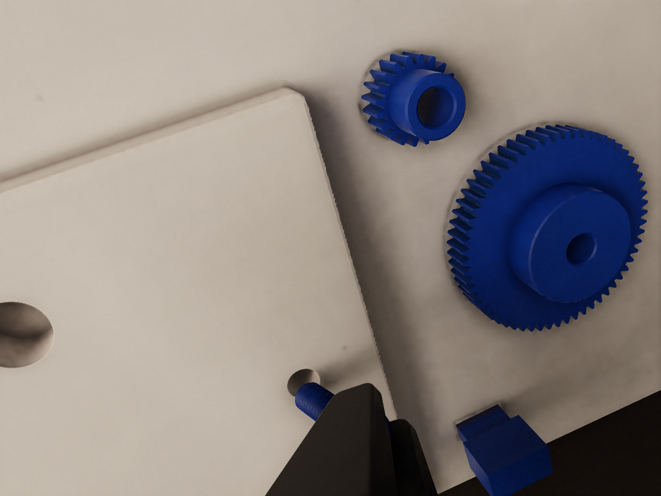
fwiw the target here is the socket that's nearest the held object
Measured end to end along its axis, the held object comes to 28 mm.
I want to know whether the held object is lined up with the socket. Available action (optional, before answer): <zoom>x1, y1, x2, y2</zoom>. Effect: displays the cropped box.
<zoom>250, 350, 350, 450</zoom>
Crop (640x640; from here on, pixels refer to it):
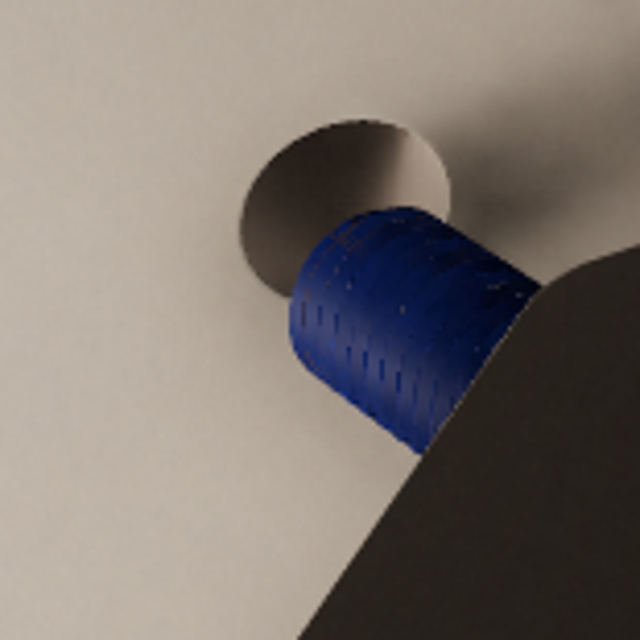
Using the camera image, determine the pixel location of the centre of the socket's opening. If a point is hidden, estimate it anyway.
[346, 215]
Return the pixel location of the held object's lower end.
[374, 295]
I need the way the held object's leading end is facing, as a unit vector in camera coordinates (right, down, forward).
[-0.53, -0.14, 0.84]
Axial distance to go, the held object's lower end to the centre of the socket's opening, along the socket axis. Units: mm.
5 mm
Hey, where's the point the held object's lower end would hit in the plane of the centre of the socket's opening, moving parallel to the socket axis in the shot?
[344, 227]
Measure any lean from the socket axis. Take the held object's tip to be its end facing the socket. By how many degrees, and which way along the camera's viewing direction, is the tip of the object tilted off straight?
4.9° away from the camera
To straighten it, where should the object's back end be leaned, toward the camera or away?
It should be leaned away from the camera.
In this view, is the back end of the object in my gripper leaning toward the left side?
No
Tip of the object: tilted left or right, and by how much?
Left by 18.3°
